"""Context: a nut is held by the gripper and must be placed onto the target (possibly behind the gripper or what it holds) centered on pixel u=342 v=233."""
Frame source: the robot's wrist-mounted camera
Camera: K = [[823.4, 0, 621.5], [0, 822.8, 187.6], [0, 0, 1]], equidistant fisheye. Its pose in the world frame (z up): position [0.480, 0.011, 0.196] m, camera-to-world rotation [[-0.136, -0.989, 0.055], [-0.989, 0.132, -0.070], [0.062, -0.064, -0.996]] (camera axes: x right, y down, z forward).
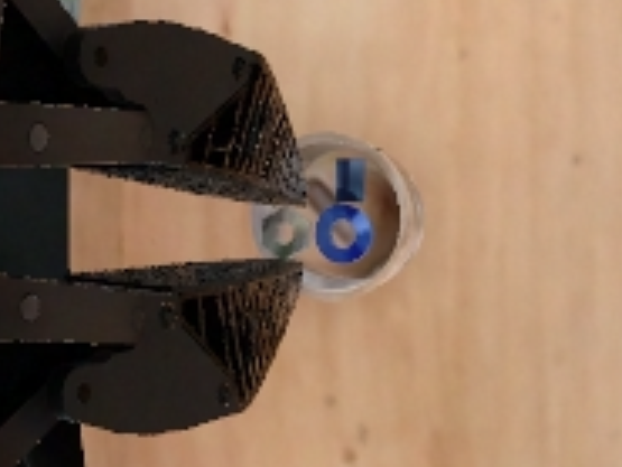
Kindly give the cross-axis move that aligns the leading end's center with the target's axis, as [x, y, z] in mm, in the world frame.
[-1.0, -8.5, 0.0]
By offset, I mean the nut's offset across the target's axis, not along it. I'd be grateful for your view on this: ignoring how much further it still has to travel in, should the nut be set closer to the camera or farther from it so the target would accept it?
closer
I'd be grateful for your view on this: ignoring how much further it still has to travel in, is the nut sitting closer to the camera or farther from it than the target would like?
farther
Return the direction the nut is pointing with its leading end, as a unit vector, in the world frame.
[0.00, 0.01, -1.00]
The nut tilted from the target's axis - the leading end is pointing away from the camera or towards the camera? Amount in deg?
Can't tell exactly from this view: probably between 7.0° towards and 38.0° away. I'd look again from closer, or from another side.
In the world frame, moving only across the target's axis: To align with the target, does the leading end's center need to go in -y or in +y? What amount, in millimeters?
8 mm -y
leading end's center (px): [289, 233]
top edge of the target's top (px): [342, 204]
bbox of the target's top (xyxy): [314, 204, 370, 263]
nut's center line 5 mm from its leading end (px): [283, 233]
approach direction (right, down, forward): [-0.06, 0.06, 1.00]
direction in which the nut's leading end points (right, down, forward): [-0.07, 0.06, 1.00]
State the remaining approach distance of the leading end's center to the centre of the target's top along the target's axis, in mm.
Unclear at this size: probably 12 to 35 mm. A closer look would settle it.
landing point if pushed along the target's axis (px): [312, 234]
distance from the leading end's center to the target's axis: 9 mm
